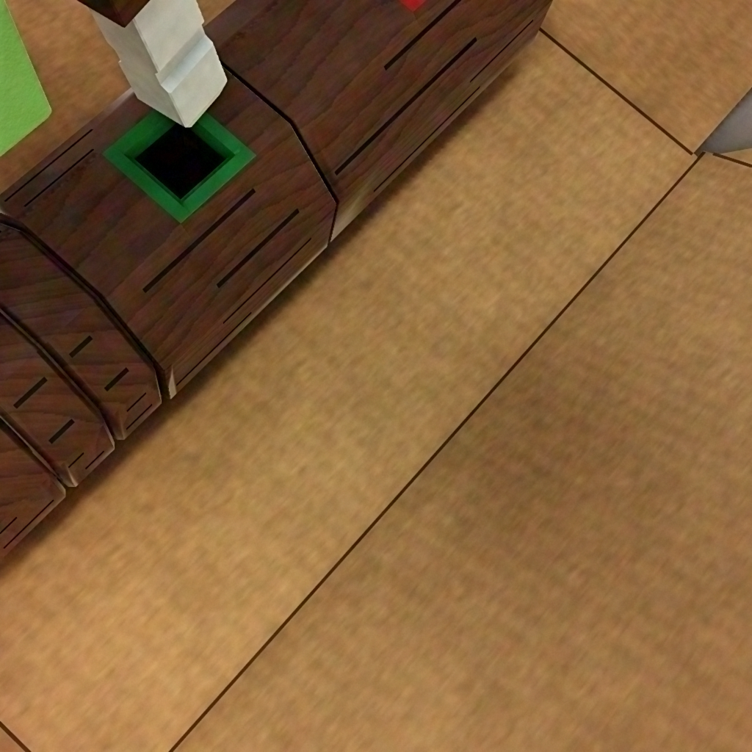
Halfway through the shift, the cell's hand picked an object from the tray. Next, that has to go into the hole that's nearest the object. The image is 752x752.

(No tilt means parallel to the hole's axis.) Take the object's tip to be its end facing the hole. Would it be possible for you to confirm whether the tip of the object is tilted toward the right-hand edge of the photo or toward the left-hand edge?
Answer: It is tilted toward the right-hand edge.
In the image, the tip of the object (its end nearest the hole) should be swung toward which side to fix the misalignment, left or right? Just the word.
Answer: left
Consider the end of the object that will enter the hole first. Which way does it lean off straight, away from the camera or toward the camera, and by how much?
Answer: Toward the camera, 4°
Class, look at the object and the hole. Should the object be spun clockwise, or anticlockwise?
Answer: clockwise
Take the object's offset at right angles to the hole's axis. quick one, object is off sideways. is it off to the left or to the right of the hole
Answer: to the right
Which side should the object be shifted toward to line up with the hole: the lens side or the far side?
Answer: the lens side
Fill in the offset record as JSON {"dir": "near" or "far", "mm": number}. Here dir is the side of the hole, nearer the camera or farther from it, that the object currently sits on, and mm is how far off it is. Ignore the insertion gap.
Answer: {"dir": "far", "mm": 3}
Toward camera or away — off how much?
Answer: 3 mm away from the camera.
